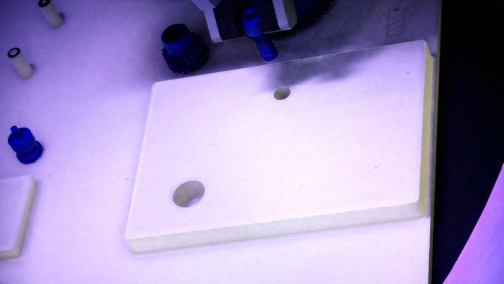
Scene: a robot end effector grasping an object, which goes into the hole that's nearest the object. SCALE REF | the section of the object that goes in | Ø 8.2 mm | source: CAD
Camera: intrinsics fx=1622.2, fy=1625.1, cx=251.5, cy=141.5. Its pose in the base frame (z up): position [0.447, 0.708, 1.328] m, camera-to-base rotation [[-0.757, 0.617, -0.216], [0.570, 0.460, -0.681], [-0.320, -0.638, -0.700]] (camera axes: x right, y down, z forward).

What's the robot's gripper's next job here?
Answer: Move the object 2.6 mm to the left and 2.0 mm nearer to the camera. Then slide it straight in.
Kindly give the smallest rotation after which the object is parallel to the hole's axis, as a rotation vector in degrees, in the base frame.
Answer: [0, -1, 0]
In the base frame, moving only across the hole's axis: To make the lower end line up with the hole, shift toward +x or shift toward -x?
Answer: +x
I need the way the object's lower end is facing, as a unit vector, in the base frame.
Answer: [-0.01, 0.01, -1.00]
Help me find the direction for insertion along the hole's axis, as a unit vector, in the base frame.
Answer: [0.00, 0.00, -1.00]
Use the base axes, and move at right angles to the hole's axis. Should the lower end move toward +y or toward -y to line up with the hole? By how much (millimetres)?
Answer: 1.0 mm +y
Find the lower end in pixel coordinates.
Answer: x=270, y=55
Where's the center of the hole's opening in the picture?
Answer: x=282, y=93
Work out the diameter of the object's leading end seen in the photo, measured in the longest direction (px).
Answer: 16
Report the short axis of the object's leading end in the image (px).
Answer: 11
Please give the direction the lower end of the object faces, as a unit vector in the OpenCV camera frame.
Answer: [0.33, 0.63, 0.70]
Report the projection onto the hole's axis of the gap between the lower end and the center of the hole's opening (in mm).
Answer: 24.9
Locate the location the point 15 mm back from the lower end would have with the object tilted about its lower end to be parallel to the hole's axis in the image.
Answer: x=260, y=35
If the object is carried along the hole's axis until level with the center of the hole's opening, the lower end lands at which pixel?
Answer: x=285, y=88
